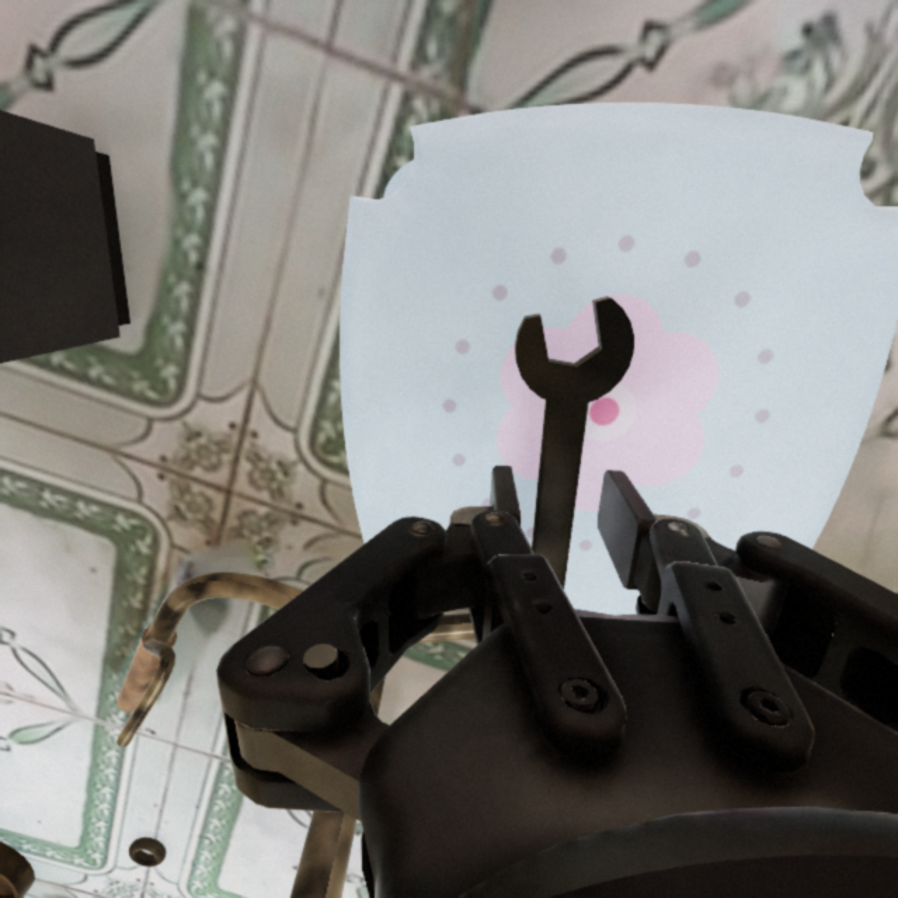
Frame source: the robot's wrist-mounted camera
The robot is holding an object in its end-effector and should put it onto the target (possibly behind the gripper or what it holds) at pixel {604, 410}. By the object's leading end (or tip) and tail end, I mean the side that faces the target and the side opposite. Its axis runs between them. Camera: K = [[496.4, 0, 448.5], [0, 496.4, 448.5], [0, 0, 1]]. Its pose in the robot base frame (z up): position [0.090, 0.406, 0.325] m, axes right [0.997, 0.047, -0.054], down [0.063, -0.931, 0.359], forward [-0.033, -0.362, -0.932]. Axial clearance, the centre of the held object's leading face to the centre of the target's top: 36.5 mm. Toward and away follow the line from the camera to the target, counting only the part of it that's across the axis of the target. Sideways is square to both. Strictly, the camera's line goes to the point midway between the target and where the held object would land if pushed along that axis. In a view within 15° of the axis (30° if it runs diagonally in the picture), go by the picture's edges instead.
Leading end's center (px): [555, 506]
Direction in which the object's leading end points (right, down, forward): [0.06, -0.40, 0.92]
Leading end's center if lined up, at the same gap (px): [630, 442]
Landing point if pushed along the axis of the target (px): [542, 465]
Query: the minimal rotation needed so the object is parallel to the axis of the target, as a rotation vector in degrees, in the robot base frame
[-2, 0, 0]
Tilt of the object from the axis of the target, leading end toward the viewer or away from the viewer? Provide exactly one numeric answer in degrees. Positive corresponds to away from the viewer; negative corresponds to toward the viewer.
-2
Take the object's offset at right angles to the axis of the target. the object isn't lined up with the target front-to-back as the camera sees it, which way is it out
back, away from the camera
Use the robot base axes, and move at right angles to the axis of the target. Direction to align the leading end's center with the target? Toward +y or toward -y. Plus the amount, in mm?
+y, 24.9 mm
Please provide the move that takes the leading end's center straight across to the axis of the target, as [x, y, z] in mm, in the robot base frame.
[21.1, 24.9, 0.0]
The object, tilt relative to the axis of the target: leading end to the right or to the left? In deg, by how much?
Right, 1 deg
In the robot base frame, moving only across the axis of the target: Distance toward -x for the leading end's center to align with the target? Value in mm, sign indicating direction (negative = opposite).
-21.1
